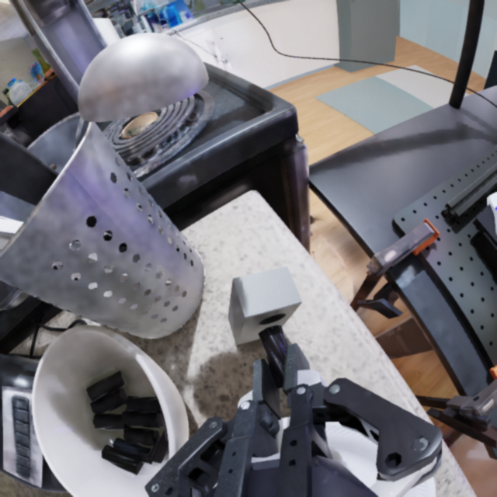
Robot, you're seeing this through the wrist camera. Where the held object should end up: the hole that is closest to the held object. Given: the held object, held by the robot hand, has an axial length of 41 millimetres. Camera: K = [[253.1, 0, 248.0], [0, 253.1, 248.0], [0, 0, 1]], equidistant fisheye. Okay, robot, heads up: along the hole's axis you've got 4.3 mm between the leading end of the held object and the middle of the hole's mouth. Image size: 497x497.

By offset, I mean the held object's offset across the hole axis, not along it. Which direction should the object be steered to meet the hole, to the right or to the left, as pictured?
It should be steered to the right.
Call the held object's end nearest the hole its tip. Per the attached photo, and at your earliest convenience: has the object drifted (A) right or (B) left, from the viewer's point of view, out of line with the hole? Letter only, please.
B
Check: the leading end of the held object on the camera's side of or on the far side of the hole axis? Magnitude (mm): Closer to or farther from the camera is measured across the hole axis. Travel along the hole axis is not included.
Can't tell exactly from this view: probably between 1.0 mm to the far side and 13.0 mm to the far side. I'd look again from closer, or from another side.
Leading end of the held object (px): (269, 328)
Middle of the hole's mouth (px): (272, 319)
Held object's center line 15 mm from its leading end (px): (276, 349)
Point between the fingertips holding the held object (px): (283, 363)
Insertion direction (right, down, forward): [-0.29, -0.81, 0.51]
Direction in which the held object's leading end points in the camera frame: [-0.29, -0.81, 0.51]
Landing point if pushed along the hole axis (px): (267, 323)
